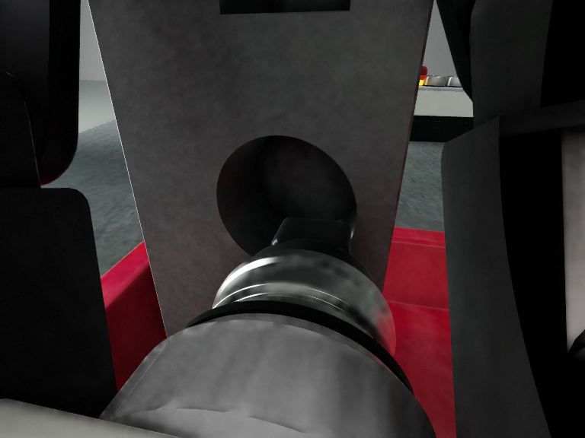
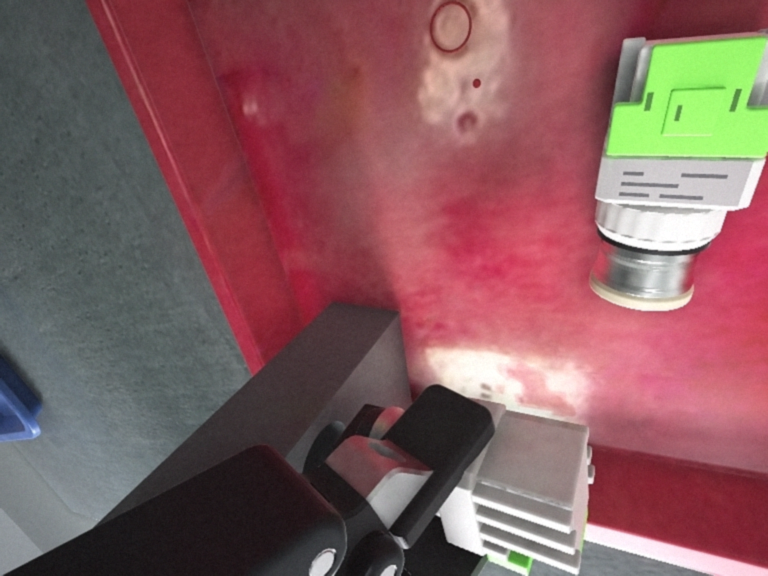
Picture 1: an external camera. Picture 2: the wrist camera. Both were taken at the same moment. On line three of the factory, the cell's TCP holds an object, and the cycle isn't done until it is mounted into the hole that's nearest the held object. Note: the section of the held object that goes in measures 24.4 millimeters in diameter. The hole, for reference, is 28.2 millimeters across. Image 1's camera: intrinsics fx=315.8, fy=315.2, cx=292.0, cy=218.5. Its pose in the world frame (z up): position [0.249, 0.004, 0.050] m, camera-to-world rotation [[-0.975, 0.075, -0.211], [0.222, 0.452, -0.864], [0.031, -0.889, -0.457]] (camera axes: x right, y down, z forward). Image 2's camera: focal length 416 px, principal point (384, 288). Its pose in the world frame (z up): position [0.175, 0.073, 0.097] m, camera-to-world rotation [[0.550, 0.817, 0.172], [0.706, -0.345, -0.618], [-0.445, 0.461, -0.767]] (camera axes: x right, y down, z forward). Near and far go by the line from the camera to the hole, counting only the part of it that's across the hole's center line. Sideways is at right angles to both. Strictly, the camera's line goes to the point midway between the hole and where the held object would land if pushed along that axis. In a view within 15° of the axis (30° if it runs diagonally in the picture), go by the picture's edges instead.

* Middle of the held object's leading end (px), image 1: (314, 272)
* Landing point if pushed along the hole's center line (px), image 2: (334, 429)
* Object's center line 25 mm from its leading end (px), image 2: (417, 453)
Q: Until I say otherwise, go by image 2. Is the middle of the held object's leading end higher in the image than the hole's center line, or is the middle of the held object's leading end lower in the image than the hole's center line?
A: Higher
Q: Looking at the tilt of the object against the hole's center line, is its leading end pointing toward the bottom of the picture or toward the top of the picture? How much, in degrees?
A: 1 degree down
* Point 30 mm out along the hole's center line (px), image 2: (406, 491)
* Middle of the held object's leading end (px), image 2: (352, 434)
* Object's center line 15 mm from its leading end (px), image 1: (299, 332)
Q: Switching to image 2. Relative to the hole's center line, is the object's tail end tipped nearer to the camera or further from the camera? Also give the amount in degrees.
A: 7 degrees nearer
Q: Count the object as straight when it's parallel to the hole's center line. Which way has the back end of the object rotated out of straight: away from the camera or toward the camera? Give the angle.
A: Toward the camera, 7°
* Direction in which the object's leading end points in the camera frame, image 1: [0.19, -0.39, 0.90]
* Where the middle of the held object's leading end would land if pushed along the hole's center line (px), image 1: (322, 250)
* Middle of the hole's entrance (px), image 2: (327, 463)
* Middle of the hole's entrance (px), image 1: (282, 209)
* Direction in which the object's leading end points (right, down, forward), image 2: [-0.84, -0.04, 0.54]
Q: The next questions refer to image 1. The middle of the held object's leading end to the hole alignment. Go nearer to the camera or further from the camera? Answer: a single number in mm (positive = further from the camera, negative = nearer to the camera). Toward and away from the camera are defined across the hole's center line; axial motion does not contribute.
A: -4
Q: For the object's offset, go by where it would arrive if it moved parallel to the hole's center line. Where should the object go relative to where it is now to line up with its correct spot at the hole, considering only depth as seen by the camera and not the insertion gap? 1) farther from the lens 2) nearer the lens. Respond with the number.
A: 2
